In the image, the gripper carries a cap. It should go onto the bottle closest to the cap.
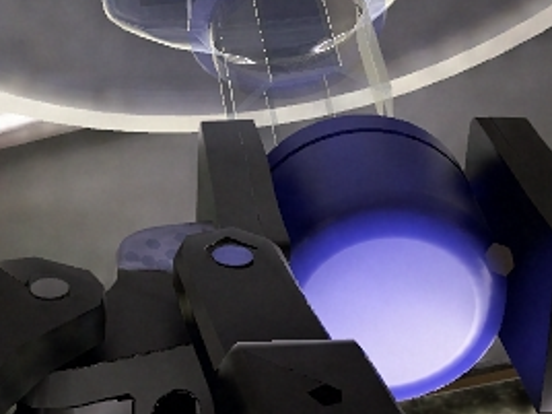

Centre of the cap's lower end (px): [354, 216]
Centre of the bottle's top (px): [310, 124]
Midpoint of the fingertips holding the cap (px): [353, 192]
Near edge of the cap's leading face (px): [328, 118]
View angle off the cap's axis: 33°
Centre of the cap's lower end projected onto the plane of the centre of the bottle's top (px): [327, 113]
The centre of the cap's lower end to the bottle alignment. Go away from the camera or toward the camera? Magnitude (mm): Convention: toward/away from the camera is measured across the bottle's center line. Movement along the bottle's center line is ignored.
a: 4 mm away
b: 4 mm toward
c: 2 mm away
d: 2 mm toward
c
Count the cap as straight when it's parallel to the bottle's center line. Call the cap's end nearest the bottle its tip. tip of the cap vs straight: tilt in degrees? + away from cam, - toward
+23°
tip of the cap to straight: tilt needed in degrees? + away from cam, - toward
-23°
